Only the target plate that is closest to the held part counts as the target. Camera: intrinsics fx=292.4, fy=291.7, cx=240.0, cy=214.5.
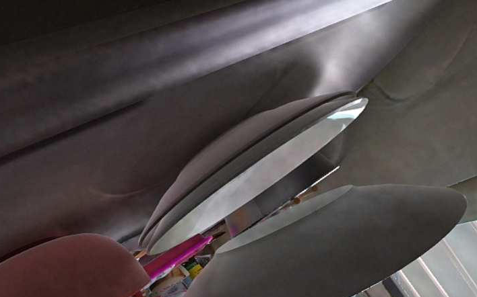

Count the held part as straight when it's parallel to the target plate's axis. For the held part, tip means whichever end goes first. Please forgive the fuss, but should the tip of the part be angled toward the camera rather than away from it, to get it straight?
No
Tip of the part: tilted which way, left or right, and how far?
8° to the right
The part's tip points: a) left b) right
b
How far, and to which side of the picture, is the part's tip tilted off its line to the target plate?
8° to the right
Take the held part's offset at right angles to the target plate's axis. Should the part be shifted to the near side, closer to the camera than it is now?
No
